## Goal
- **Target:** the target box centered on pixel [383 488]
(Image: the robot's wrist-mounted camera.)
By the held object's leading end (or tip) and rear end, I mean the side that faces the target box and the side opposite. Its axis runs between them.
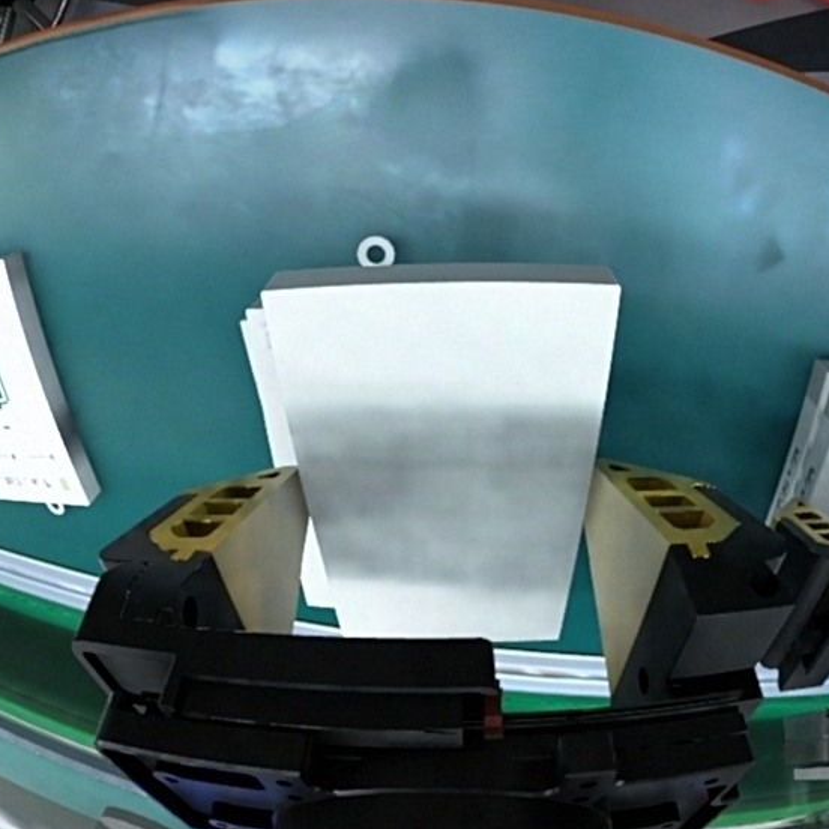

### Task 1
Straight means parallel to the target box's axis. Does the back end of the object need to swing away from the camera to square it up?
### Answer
No
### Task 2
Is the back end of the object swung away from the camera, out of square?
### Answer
Yes
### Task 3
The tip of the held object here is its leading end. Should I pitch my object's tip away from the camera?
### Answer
Yes.
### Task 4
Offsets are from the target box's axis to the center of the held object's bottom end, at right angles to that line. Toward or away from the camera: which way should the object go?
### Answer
Away from the camera
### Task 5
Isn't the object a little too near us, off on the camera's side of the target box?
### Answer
Yes
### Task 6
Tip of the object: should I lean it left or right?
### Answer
Right.
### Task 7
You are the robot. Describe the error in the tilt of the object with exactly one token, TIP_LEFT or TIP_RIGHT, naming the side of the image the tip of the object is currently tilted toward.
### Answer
TIP_LEFT
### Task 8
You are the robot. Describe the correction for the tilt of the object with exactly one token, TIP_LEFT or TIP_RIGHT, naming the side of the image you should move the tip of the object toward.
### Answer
TIP_RIGHT
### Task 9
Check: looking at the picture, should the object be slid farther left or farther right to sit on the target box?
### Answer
Farther left
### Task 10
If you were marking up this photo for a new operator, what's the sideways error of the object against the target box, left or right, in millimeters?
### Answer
Right, 19 mm
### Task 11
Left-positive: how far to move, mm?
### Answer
19 mm
